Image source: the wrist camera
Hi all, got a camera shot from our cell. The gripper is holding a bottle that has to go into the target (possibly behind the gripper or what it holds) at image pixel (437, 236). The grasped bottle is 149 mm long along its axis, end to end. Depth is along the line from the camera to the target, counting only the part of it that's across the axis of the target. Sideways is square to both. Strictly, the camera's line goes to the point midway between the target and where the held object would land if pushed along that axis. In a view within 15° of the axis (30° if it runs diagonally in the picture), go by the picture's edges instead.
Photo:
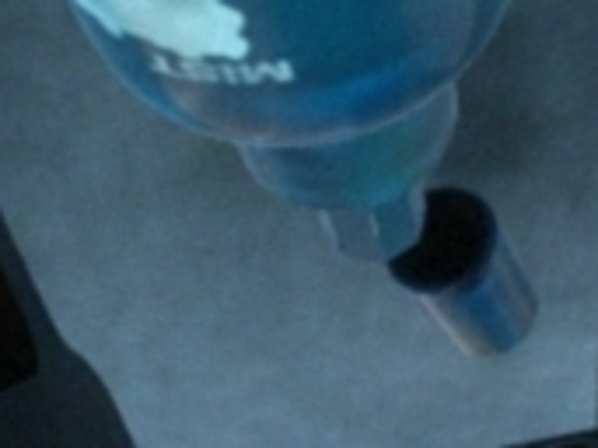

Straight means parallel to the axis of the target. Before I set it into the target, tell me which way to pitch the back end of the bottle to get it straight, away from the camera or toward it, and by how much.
Away from the camera by 9.9°
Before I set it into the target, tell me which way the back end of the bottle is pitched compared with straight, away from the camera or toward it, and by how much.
Toward the camera by 9.9°
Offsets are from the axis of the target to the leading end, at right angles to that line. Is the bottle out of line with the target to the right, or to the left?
left
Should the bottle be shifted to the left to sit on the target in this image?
No
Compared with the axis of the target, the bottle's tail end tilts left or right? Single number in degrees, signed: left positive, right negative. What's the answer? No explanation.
-10.8
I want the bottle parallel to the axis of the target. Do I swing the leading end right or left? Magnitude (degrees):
10.8 degrees right
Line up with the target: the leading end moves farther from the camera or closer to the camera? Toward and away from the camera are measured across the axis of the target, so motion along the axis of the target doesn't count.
Farther
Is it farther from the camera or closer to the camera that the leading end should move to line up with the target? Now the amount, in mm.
6 mm farther
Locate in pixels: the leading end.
x=374, y=216
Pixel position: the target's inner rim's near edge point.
x=464, y=271
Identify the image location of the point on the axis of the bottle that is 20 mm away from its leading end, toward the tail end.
x=351, y=134
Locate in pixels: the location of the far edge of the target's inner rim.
x=412, y=203
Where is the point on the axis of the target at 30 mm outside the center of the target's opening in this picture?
x=359, y=124
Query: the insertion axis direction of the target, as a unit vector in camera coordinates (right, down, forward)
[0.41, 0.60, 0.69]
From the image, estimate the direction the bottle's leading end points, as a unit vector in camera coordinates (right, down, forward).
[0.17, 0.60, 0.78]
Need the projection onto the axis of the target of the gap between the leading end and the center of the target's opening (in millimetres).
20
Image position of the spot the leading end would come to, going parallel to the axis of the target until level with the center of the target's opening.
x=428, y=286
